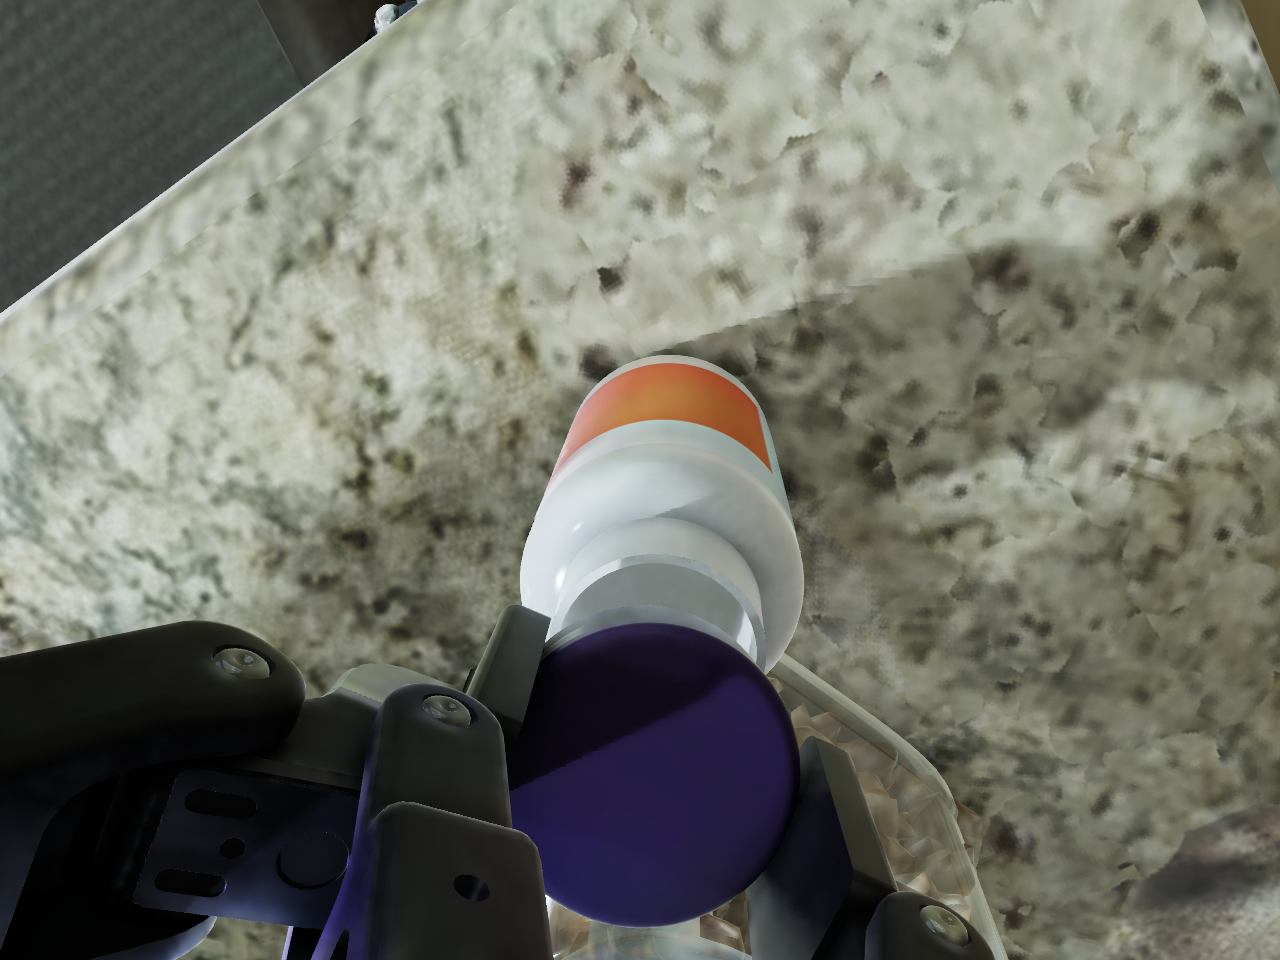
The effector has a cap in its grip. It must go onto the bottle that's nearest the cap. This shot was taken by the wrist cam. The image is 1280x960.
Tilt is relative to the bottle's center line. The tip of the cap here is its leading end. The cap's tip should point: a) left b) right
b
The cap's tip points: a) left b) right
a
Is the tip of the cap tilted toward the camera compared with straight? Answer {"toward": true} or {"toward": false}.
{"toward": false}
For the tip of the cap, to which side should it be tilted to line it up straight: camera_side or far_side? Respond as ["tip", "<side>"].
["tip", "camera_side"]
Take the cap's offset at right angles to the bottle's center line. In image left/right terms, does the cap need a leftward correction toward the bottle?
No
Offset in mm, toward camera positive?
-5 mm
